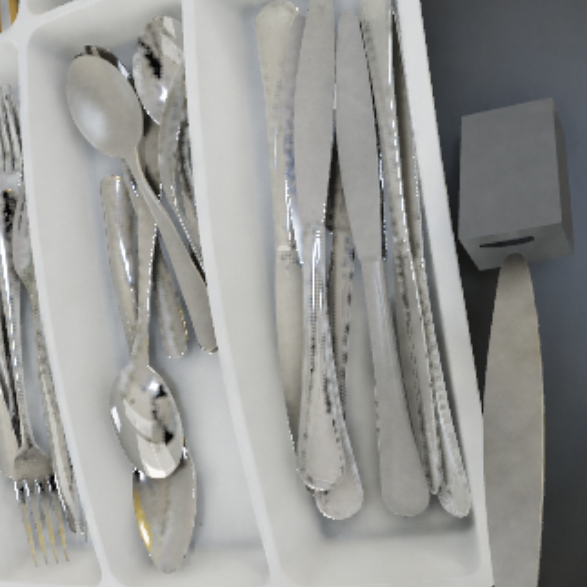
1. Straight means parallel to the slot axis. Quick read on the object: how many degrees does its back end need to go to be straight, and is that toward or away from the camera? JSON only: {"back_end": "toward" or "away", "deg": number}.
{"back_end": "away", "deg": 8.4}
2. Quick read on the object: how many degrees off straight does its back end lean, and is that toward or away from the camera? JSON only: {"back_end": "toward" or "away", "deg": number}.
{"back_end": "toward", "deg": 8.4}
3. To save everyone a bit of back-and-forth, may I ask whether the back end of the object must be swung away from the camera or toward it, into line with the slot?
Away
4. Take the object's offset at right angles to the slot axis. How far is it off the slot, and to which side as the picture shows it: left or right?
2.0 mm to the right
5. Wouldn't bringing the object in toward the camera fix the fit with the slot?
Yes
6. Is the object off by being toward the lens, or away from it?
Away from the lens, 2.7 mm.
